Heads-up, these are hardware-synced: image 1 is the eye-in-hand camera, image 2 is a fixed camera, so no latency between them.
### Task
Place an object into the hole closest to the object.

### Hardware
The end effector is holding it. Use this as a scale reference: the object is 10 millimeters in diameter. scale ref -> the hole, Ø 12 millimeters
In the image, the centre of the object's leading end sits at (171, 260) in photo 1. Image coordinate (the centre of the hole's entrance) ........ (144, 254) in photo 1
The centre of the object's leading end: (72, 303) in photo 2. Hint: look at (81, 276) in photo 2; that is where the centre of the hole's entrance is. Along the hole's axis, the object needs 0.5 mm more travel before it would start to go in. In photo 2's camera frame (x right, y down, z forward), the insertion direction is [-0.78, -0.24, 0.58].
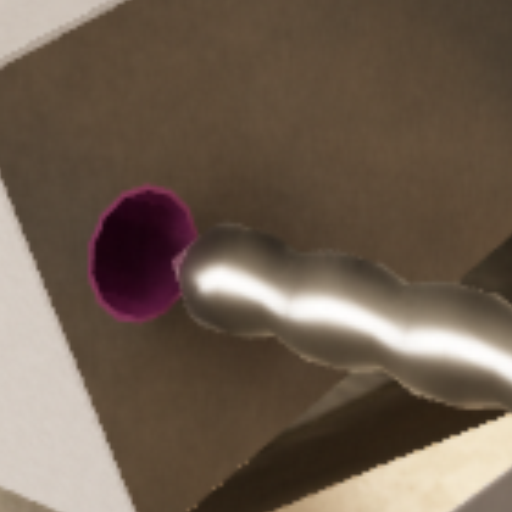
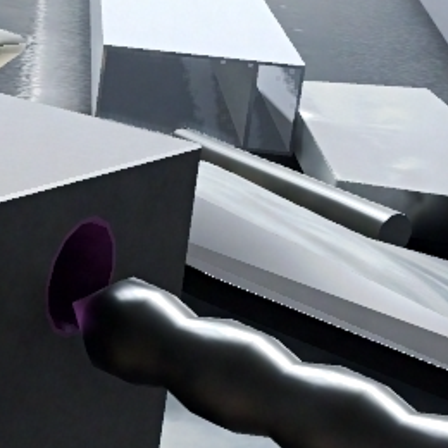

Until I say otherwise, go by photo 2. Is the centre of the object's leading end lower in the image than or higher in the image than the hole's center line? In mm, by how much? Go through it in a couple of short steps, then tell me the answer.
Leading end at (72, 303), hole at (81, 276)
Gap along the axis ≈ 0.5 mm
Pushed straight in, it lands at (68, 301)
Its miss has a component of 27.7 px toward the bottom of the picture
Scale that way ≈ 9.74 px/mm
Offset = 27.7 / 9.74 = 2.8 mm
Answer: 2.8 mm lower
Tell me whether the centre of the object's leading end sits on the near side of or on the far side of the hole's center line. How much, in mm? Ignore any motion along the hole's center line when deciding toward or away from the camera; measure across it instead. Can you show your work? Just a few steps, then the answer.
Photo 2: leading end at (72, 303), hole at (81, 276)
Photo 1: leading end at (171, 260), hole at (144, 254)
Let g be the gap along the axis, d the offset away from photo 2's camera, and s the offset downward in photo 2
s ≈ 2.8 mm
In photo 2 it looks -0.1 mm out along the axis: 0.87 g + 0.5 d = -0.1
In photo 1 it looks -0.1 mm across the axis (down is positive): -0.94 d - 0.35 s = -0.1
Solving: g = 0.4 mm, d = -0.9 mm
Answer: 0.9 mm to the near side
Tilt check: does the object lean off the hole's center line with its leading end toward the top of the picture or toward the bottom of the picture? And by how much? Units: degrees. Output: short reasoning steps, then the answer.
Leading end at (72, 303)
30 mm back along its center line: (324, 417)
If it were straight, that would be at (340, 392)
The difference has a component of 28.6 px toward the bottom of the picture
At about 10.88 px/mm, that's 28.6 / 10.88 = 2.6 mm
Its back end leans asin(2.6 / 30) = 5° that way, so its leading end points toward the top of the picture
Answer: 5° up
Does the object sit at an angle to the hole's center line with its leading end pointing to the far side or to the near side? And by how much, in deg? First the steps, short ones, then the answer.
If it were straight, the object would be seen about 60° from end-on
It's seen about 57° from end-on
Its back end leans 60 - 57 = 3° to the near side, so its leading end points to the far side
Answer: 3° to the far side
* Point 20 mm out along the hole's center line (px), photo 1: (302, 296)
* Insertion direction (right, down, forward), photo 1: [-0.80, -0.22, 0.56]
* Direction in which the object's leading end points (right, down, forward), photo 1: [-0.84, -0.25, 0.48]
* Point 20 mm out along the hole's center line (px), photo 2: (253, 332)
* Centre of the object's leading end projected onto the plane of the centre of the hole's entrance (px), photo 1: (168, 259)
